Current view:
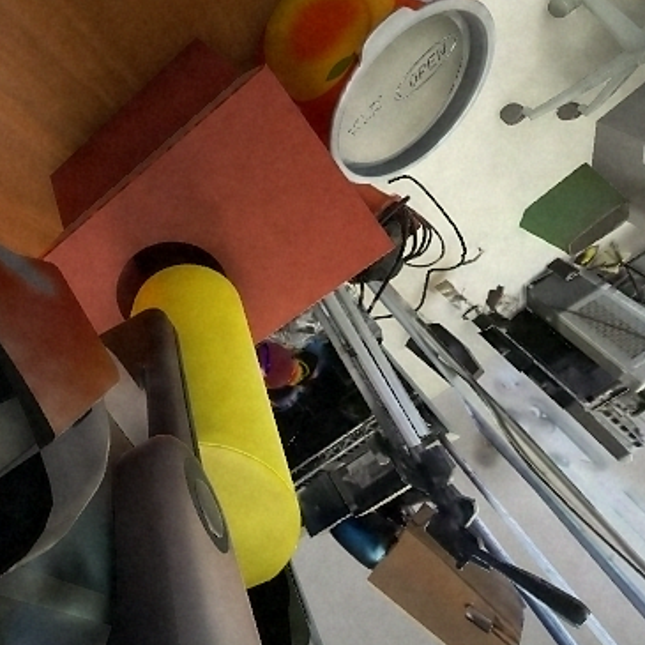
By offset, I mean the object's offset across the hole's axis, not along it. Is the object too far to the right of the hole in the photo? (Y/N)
Y

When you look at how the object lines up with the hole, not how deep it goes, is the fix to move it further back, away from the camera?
No

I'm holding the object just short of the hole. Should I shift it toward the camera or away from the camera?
I should shift it toward the camera.
